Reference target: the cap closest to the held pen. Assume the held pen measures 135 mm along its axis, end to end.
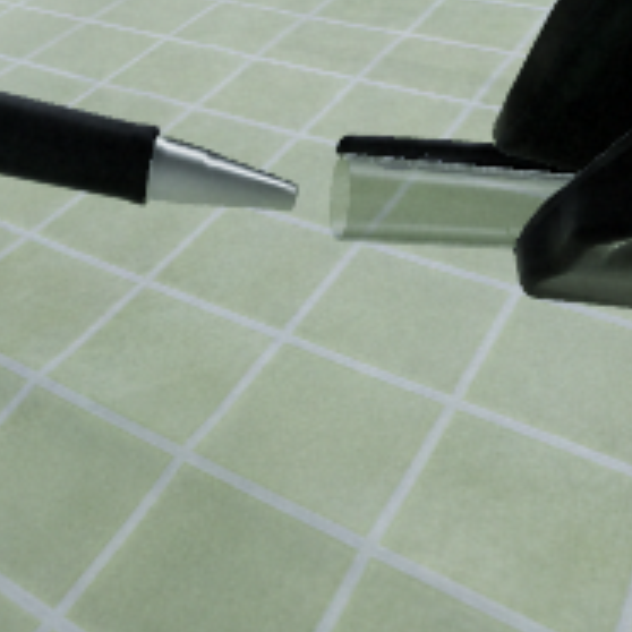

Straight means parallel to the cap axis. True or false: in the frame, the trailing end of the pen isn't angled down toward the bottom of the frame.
True
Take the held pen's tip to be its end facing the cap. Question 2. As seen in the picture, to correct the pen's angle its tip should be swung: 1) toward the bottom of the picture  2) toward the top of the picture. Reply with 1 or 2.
2
